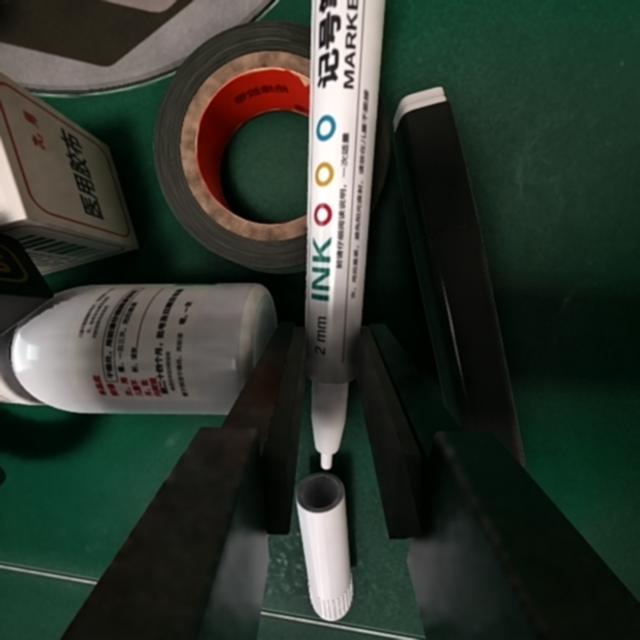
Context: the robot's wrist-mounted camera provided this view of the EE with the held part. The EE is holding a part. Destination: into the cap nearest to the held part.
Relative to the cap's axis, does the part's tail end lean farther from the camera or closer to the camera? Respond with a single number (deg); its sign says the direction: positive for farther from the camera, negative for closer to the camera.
-2
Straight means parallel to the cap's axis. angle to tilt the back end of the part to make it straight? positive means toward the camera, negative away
-2°
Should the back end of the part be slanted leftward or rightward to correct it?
It should be slanted leftward.
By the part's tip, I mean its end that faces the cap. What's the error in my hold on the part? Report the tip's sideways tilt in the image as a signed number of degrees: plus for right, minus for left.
-7°
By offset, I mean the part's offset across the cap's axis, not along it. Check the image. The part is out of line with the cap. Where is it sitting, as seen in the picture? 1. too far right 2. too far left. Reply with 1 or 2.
1
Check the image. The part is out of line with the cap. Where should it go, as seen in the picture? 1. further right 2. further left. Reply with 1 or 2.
2
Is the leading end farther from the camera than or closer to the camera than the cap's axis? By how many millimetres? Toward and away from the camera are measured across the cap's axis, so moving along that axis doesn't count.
Farther, 3 mm
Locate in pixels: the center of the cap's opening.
[320, 490]
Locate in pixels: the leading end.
[326, 468]
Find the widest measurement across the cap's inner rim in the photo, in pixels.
37 px
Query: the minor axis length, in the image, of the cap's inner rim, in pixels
31 px
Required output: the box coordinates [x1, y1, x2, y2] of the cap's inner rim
[301, 476, 338, 507]
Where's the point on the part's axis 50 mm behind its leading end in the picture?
[333, 310]
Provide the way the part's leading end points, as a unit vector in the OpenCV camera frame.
[-0.03, 0.97, 0.25]
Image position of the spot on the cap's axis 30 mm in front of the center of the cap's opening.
[309, 400]
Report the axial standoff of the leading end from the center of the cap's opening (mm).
5 mm
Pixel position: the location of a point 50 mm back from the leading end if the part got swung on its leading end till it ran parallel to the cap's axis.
[309, 310]
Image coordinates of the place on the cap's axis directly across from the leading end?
[318, 477]
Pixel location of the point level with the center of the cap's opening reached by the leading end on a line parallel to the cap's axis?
[327, 480]
